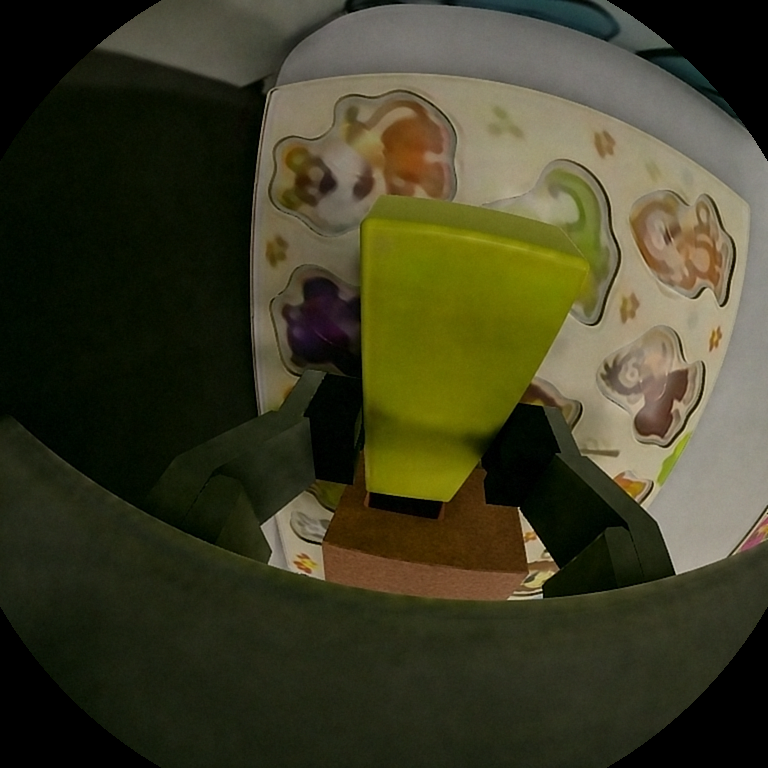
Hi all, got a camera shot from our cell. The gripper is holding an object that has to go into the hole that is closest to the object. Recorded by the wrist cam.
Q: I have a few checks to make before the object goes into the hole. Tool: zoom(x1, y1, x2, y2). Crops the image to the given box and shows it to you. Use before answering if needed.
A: zoom(190, 160, 580, 550)
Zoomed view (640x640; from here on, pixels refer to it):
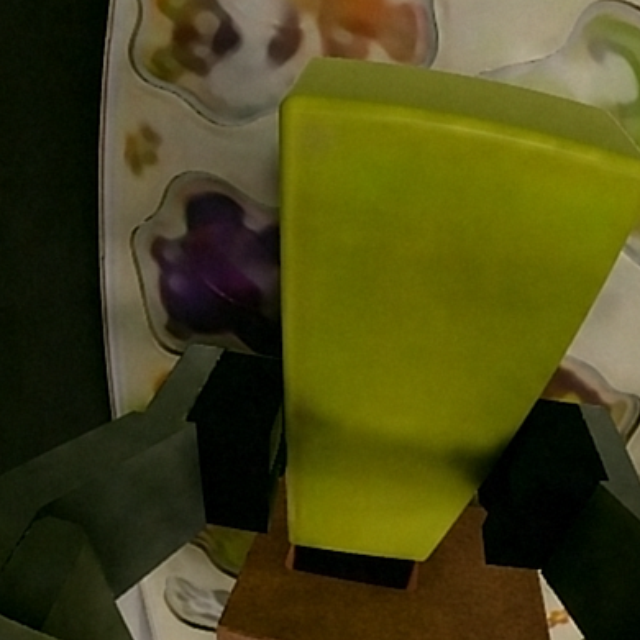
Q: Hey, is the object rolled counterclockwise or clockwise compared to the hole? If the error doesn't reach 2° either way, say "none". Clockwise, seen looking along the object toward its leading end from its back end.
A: counterclockwise
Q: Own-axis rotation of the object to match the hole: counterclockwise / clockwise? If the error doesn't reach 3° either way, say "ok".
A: clockwise
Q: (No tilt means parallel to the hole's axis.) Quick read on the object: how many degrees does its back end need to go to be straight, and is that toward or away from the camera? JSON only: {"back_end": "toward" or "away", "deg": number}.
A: {"back_end": "away", "deg": 26}
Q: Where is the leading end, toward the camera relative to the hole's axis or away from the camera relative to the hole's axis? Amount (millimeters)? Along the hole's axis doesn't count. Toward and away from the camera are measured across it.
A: toward, 1.6 mm
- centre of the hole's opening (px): (354, 558)
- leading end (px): (360, 526)
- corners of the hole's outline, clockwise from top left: (297, 527), (418, 548), (416, 591), (283, 567)
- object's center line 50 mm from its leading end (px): (403, 387)
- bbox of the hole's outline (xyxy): [283, 527, 418, 591]
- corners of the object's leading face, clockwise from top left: (297, 489), (429, 507), (426, 563), (287, 545)
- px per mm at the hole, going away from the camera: 3.1
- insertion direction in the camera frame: [-0.09, 0.90, 0.43]
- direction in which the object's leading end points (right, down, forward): [-0.04, 0.63, 0.78]
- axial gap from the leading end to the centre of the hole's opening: 12.0 mm
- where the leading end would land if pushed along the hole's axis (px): (353, 563)
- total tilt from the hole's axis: 26°
